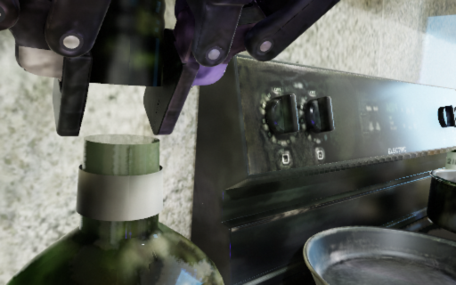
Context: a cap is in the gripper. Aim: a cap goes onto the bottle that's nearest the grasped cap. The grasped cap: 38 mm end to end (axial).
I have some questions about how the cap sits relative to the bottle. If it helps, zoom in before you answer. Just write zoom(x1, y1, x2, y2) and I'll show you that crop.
zoom(20, 0, 250, 230)
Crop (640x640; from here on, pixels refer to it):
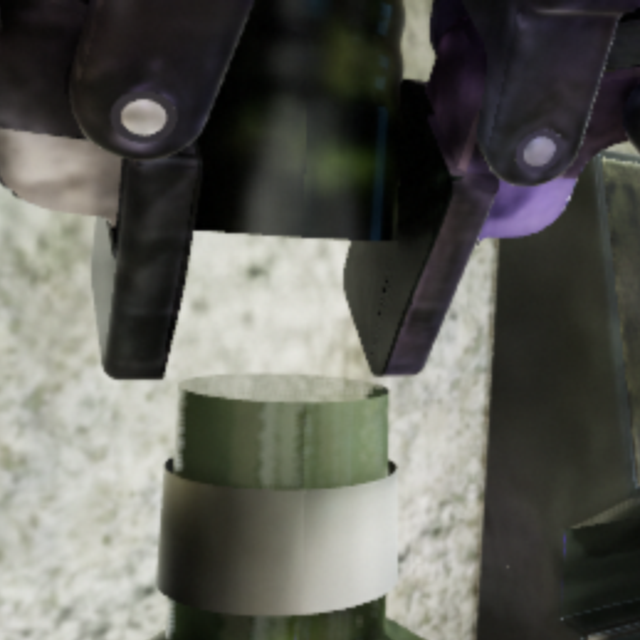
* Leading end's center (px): (279, 233)
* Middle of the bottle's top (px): (286, 386)
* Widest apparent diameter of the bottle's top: 211 px
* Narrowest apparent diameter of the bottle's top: 29 px
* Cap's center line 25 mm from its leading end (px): (284, 35)
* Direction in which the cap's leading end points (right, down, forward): [-0.07, 0.98, 0.16]
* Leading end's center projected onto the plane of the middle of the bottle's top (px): (275, 384)
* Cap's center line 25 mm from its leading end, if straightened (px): (285, 36)
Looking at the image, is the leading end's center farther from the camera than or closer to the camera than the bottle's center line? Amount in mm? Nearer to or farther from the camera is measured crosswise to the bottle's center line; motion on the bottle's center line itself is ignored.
Hard to tell from this view: probably between 4 mm closer and 6 mm farther. I'd look again from closer, or from another side.
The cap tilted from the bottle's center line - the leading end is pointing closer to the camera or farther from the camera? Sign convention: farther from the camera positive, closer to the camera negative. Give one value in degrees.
1
